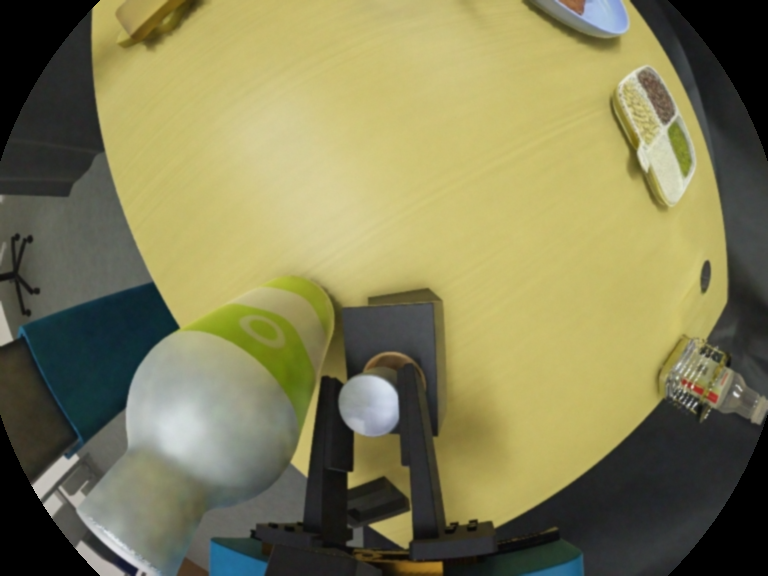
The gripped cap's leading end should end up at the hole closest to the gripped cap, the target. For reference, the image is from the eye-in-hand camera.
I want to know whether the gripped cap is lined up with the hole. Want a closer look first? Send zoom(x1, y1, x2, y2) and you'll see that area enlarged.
zoom(310, 330, 440, 460)
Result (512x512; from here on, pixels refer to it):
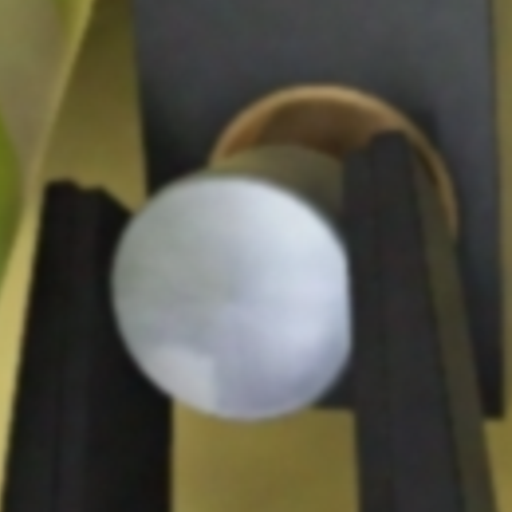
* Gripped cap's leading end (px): (284, 255)
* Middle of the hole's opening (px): (325, 214)
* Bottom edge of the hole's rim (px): (324, 324)
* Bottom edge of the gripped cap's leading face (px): (281, 361)
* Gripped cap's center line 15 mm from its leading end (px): (250, 285)
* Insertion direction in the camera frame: [0.34, 0.03, 0.94]
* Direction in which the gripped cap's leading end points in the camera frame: [0.25, 0.13, 0.96]
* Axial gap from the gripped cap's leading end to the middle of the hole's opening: 11.1 mm
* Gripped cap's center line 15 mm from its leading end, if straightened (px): (239, 297)
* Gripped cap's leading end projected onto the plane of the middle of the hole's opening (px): (312, 228)
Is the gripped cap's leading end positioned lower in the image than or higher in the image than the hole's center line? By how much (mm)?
Lower, 2.2 mm
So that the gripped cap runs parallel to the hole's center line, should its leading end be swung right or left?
Right
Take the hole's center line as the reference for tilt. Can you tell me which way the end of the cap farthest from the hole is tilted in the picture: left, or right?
Right
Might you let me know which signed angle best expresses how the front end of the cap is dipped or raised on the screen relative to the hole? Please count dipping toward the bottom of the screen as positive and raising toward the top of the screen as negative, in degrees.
+6°
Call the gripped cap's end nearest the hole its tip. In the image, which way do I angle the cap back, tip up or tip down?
Tip up
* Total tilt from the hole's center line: 8°
